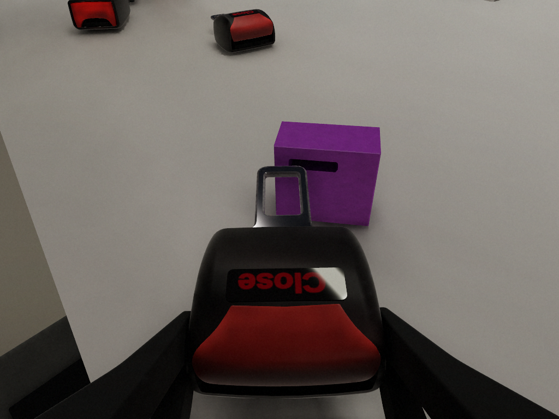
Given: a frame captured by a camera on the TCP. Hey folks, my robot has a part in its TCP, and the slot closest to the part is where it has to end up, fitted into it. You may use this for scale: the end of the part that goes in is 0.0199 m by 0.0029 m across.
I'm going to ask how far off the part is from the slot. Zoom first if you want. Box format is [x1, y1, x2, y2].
[170, 0, 430, 260]
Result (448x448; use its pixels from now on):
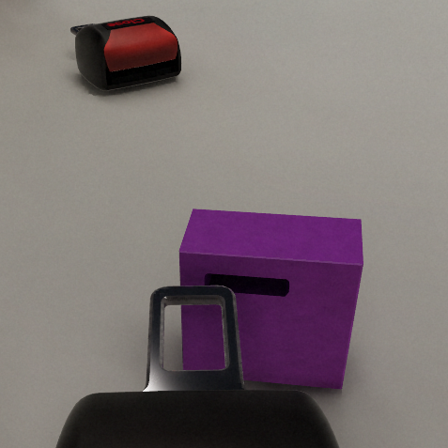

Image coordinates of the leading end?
[192, 289]

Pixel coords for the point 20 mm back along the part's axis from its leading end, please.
[193, 347]

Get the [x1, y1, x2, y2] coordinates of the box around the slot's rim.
[204, 273, 290, 296]

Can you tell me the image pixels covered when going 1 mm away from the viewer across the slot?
3.2

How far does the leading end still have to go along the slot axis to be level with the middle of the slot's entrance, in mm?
18 mm

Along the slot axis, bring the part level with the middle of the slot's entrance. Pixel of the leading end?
[204, 248]

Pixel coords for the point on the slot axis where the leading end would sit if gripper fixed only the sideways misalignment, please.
[238, 327]

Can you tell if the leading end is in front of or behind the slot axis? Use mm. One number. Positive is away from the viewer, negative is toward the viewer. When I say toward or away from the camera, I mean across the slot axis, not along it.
-8

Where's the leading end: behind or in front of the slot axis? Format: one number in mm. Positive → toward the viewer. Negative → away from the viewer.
8

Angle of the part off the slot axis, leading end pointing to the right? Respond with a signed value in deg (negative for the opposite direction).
-10

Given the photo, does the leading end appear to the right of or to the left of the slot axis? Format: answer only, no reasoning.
Left

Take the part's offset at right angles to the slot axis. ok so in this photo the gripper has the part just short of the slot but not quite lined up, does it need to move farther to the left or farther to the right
farther to the right

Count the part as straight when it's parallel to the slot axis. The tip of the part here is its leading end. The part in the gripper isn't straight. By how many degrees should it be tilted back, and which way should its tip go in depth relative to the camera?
2°, tip away from the camera
